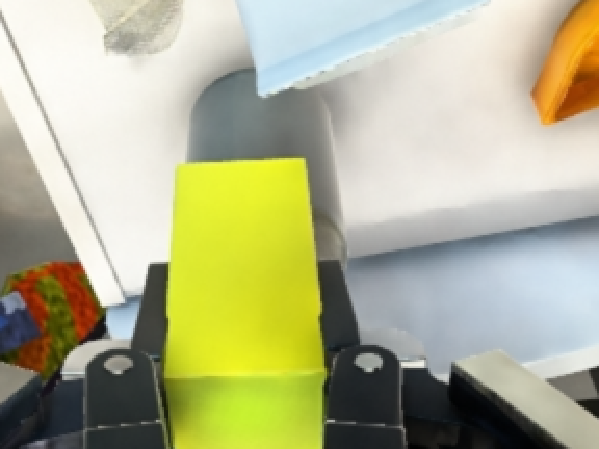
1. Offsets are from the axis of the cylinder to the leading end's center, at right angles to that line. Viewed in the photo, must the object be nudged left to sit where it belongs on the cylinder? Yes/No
No
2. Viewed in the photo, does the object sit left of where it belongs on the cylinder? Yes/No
Yes
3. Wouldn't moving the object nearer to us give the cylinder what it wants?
No
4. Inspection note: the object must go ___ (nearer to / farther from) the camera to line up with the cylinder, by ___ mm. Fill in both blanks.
Farther from, 19.3 mm
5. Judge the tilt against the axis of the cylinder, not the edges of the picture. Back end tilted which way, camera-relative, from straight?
Away from the camera.
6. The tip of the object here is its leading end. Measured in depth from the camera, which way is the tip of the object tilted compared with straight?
Toward the camera
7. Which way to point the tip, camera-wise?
Away from the camera.
